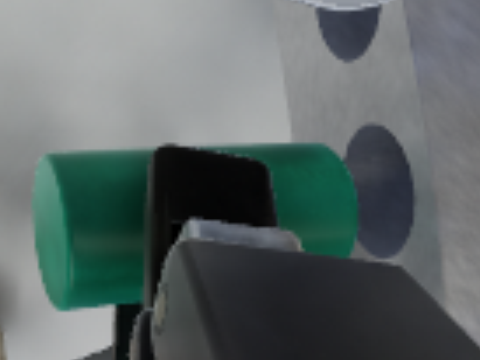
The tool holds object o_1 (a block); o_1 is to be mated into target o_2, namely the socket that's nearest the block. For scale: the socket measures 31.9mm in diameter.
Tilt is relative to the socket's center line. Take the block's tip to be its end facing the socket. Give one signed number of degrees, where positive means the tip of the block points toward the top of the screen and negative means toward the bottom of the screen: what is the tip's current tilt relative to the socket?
-1.5

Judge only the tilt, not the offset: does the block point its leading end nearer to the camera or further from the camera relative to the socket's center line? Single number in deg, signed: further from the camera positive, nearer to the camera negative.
8.1

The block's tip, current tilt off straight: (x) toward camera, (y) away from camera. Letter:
y

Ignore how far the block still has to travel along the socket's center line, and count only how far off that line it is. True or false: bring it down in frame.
False

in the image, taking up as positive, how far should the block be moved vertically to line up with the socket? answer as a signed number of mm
+2.4 mm

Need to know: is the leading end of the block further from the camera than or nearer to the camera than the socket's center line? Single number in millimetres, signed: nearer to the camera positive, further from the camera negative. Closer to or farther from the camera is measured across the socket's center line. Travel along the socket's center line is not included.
1.9

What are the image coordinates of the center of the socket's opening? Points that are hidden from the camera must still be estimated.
x=375, y=191

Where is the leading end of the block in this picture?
x=319, y=209

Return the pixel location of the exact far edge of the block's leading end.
x=284, y=213

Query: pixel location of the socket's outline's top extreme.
x=366, y=124

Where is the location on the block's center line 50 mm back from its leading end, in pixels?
x=100, y=229

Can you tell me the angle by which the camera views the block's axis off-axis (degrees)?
54.9°

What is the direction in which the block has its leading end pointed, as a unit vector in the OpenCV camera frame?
[0.90, -0.07, 0.43]

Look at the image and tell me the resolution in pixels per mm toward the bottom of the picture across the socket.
4.3

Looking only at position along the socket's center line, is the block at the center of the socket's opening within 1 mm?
No

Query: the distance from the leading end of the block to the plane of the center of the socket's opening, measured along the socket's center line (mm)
16.4 mm

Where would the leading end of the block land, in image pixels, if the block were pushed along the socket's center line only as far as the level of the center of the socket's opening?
x=381, y=201
